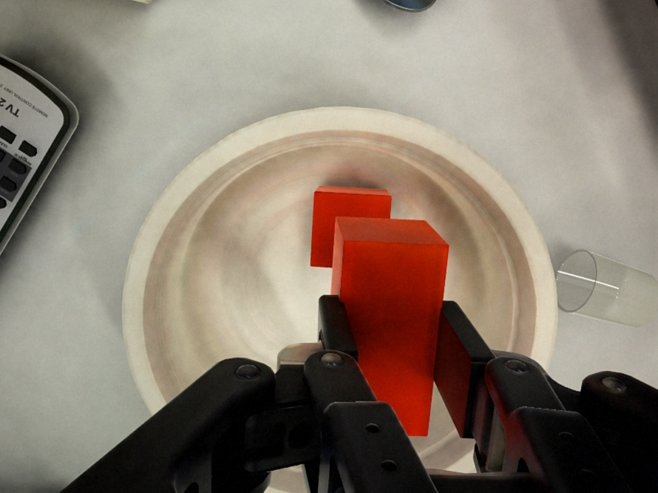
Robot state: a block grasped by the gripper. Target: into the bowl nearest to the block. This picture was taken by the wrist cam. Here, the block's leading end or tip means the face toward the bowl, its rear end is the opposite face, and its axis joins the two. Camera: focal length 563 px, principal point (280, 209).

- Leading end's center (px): (373, 304)
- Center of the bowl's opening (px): (336, 327)
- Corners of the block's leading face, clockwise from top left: (335, 215), (425, 220), (408, 387), (324, 383)
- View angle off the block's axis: 24 deg
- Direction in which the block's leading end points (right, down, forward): [0.01, -0.22, 0.98]
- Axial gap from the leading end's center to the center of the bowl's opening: 8.8 mm
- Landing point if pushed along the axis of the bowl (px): (369, 295)

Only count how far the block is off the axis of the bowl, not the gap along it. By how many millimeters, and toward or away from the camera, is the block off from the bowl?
8.9 mm toward the camera.

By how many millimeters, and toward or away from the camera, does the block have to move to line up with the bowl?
8.9 mm away from the camera.

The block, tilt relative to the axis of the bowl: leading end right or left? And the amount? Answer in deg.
1 deg left
